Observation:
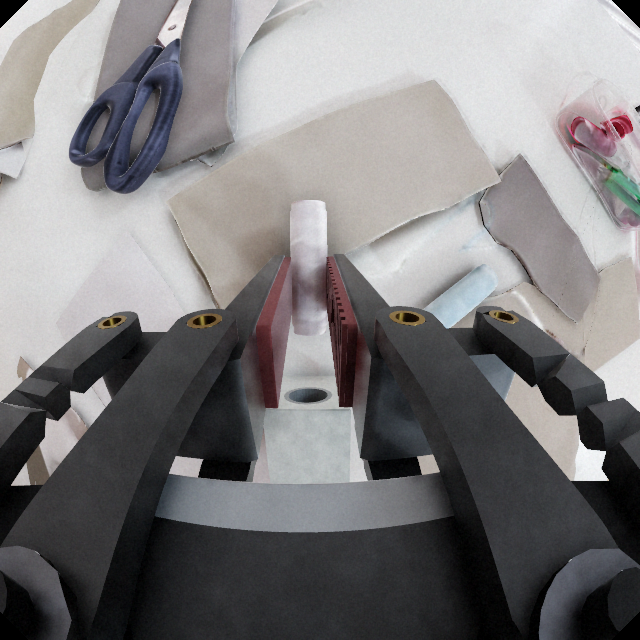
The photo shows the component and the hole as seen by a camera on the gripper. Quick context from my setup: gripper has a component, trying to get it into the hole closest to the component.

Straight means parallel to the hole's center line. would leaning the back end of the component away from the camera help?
yes
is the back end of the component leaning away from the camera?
no
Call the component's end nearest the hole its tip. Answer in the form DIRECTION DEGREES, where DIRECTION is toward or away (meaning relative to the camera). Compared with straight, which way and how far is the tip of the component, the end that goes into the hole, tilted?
away 4
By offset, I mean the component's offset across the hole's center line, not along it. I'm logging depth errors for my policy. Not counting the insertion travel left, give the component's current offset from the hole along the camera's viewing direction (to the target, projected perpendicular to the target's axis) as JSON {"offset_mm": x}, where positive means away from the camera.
{"offset_mm": 5}
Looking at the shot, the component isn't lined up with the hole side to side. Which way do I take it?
Left
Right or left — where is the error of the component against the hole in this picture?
Right
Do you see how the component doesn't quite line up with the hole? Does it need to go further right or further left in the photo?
It needs to go further left.
